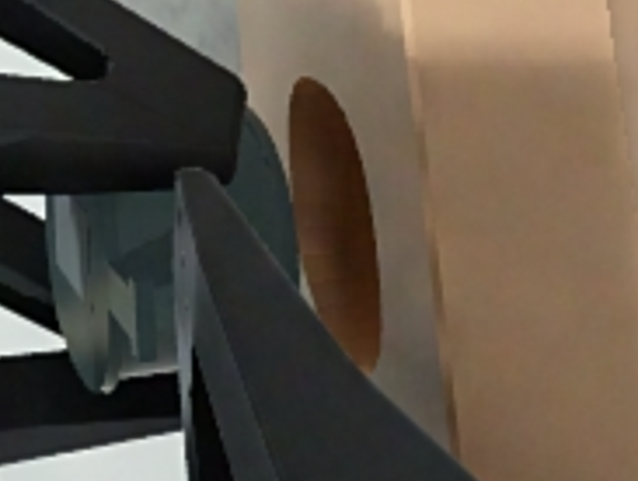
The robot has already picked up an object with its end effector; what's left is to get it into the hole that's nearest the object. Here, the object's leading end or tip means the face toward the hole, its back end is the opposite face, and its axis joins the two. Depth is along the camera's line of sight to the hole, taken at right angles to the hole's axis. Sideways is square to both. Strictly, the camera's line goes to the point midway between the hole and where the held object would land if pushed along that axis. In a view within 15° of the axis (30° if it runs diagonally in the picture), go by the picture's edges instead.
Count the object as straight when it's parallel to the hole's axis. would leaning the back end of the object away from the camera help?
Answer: yes

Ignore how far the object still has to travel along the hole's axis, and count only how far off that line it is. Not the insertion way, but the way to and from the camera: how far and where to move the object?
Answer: 8 mm closer to the camera

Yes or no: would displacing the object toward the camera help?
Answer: Yes

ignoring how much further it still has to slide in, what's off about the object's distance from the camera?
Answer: it's too far
